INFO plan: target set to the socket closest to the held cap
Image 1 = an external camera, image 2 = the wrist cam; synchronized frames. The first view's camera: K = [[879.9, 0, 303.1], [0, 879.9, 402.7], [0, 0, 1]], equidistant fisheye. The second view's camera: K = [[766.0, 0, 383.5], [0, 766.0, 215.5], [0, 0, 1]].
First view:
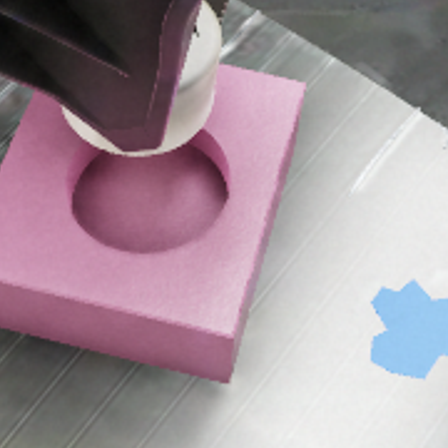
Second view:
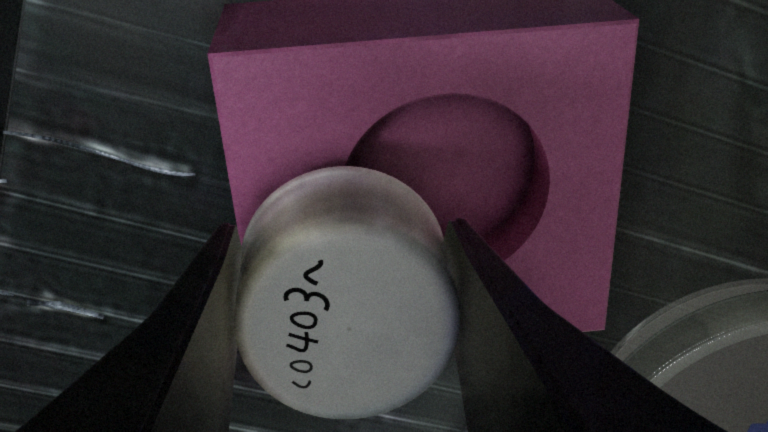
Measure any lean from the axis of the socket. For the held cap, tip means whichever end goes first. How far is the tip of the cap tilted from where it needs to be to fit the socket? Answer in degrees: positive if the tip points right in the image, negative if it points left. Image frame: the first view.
-6°

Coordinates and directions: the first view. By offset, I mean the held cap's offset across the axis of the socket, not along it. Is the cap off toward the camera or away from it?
away

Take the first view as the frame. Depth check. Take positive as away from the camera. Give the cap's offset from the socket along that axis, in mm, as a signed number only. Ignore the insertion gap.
+23.6

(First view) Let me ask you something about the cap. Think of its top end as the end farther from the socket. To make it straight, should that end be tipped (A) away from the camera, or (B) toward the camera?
A
